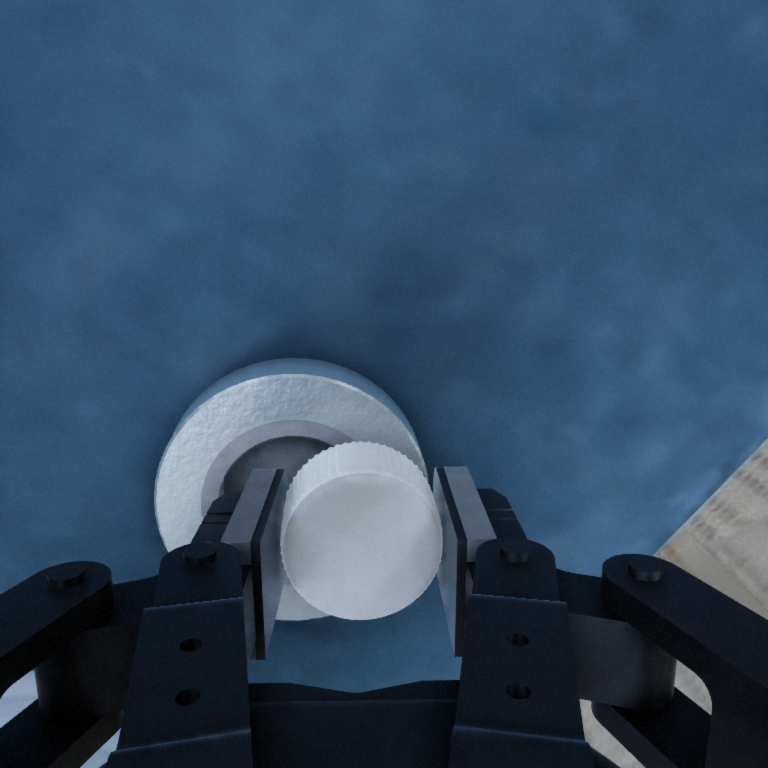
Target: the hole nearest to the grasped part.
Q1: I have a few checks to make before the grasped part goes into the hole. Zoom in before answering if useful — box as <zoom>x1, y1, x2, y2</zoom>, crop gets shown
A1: <zoom>150, 250, 550, 650</zoom>
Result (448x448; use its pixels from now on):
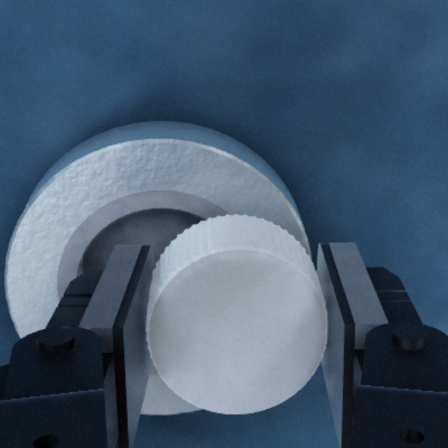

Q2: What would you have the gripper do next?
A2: Tilt the grasped part's back end 5.6° away from the viewer, pivoting on its leading end. Shift the grasped part 14.7 mm to the left and 7.2 mm away from the viewer. Then guide it straight in.

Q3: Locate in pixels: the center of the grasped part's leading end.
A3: x=234, y=294

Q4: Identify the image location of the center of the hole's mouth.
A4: x=161, y=286

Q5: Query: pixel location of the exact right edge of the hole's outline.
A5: x=245, y=283

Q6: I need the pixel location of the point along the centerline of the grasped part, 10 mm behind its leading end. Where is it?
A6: x=236, y=316

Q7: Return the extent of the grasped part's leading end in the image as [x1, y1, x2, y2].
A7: [148, 213, 318, 372]

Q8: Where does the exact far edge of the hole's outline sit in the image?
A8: x=163, y=359

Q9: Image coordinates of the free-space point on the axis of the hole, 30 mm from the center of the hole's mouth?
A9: x=156, y=363

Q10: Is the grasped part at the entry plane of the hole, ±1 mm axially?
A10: no

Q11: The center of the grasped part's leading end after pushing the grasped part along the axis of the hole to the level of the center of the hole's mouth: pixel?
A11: x=229, y=253

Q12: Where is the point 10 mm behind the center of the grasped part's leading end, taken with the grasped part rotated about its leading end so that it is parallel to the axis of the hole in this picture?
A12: x=237, y=321
